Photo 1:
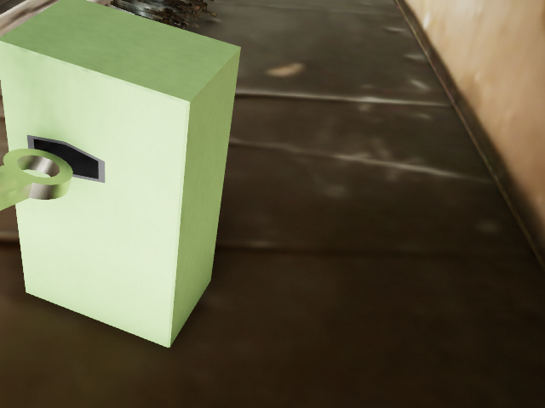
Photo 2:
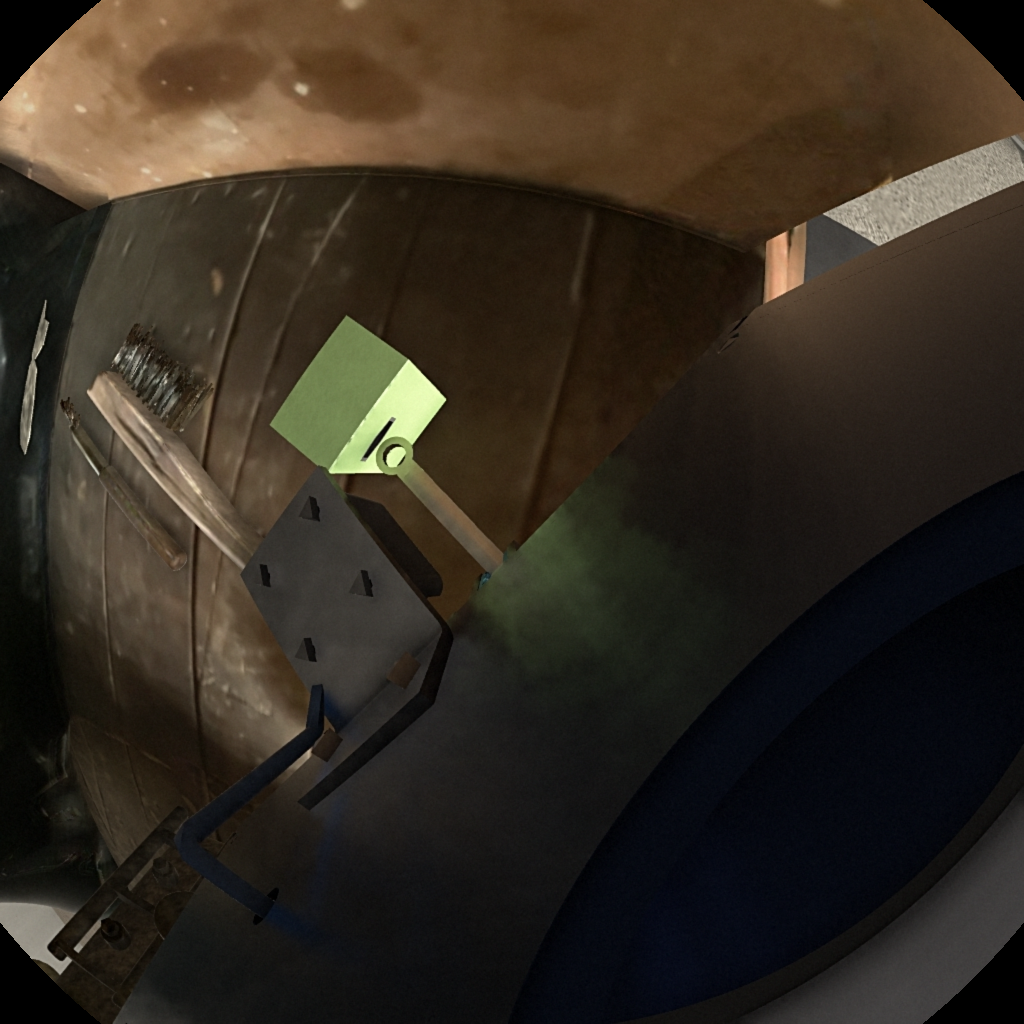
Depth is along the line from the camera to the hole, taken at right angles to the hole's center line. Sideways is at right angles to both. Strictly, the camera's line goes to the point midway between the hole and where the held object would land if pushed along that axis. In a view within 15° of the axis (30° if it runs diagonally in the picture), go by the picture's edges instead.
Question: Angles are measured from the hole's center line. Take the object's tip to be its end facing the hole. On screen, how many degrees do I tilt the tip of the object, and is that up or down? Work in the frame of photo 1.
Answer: 14°, up
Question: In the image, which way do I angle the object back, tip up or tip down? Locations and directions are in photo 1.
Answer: Tip up
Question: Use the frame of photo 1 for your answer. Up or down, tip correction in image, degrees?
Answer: Up 14°
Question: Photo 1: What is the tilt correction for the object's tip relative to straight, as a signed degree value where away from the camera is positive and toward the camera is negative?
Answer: -9°
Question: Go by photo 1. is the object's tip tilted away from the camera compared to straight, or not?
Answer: yes
